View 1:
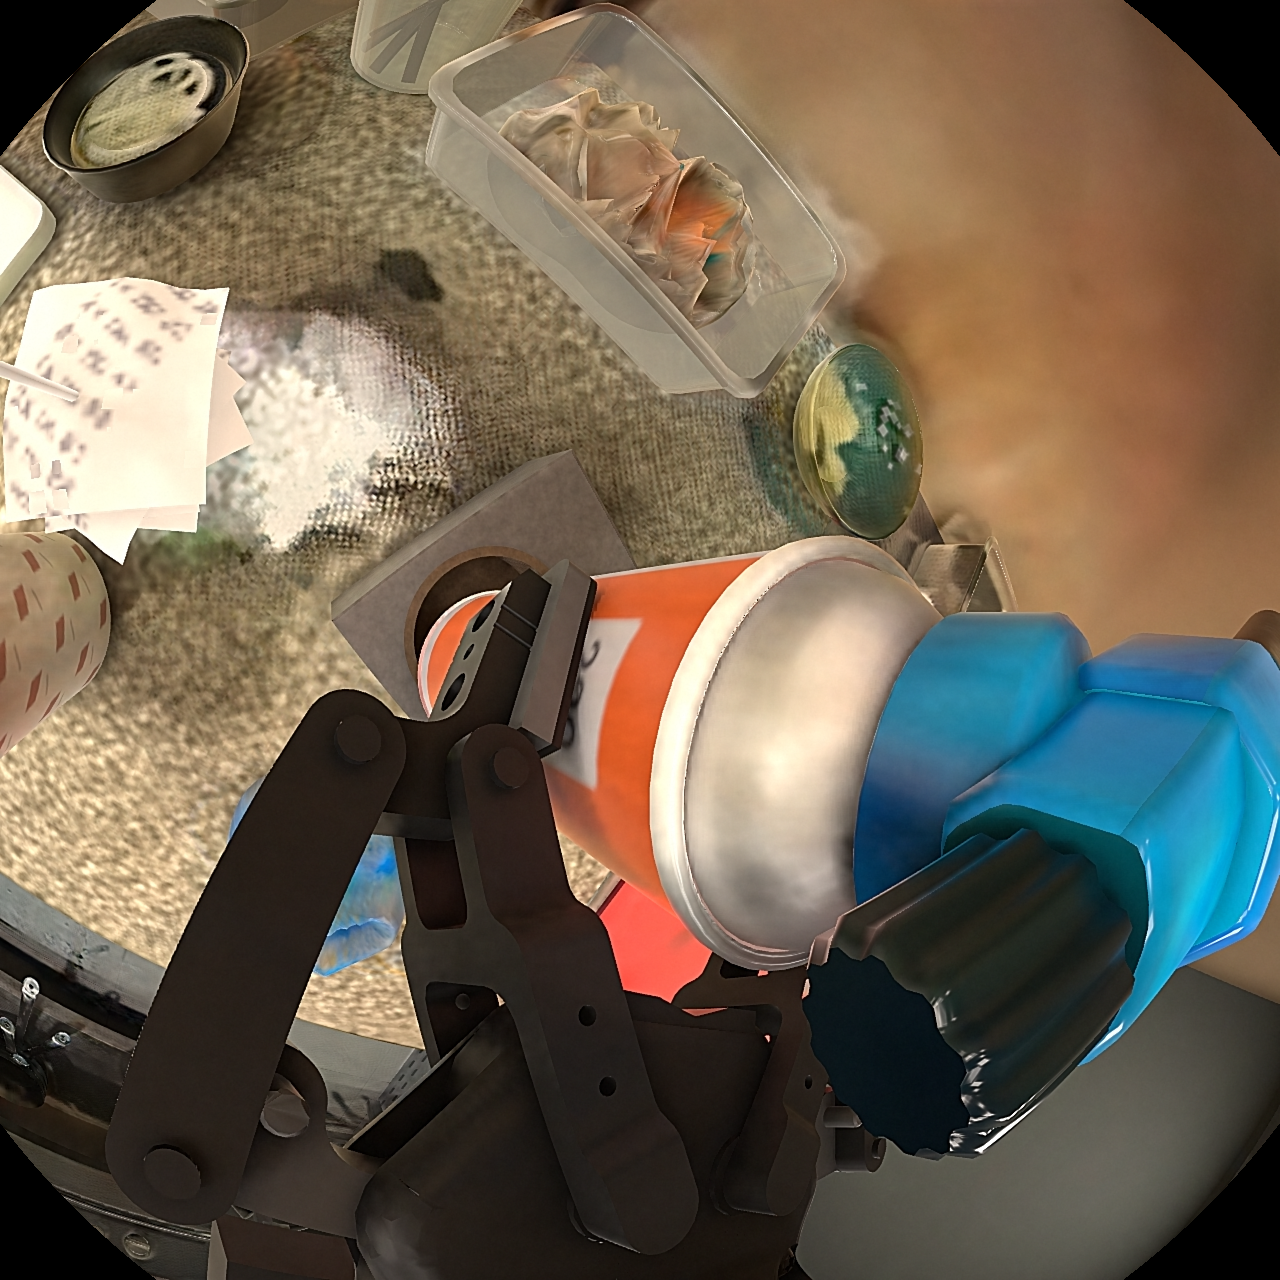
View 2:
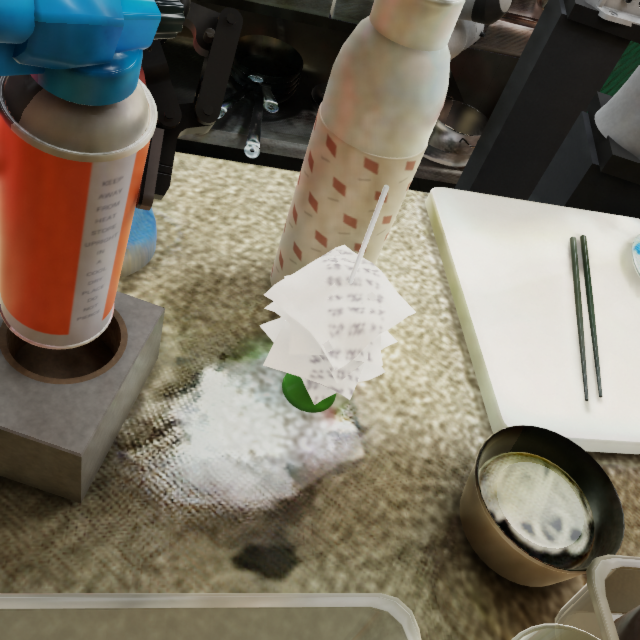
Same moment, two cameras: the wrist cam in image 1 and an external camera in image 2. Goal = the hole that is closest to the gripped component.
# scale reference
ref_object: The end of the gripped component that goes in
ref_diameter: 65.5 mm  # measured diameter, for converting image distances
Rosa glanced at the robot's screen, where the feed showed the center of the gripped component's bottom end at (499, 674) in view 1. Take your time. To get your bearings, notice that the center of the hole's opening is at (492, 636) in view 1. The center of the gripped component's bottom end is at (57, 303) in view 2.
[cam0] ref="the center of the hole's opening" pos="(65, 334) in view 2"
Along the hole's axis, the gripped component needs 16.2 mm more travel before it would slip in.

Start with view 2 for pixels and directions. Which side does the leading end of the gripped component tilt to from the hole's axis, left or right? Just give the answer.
left

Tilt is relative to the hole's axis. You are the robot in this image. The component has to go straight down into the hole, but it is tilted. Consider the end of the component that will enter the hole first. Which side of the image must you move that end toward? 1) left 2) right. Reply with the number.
2

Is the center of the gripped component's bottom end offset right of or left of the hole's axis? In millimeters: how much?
left, 4 mm

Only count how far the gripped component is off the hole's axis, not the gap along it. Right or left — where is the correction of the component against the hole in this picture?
Right

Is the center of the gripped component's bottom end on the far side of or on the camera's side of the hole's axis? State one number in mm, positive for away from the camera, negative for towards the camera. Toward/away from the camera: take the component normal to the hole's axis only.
12

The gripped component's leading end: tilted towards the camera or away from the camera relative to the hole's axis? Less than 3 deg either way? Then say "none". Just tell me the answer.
away

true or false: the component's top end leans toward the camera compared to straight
true
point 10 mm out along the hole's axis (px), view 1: (499, 641)
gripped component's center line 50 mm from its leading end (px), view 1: (548, 688)
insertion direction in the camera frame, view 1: [-0.53, -0.19, 0.83]
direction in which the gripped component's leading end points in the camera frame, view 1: [-0.53, -0.03, 0.85]
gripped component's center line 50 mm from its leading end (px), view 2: (63, 253)
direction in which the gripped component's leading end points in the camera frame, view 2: [-0.35, 0.53, 0.77]
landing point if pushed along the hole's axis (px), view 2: (58, 320)
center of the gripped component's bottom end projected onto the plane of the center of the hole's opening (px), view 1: (488, 665)
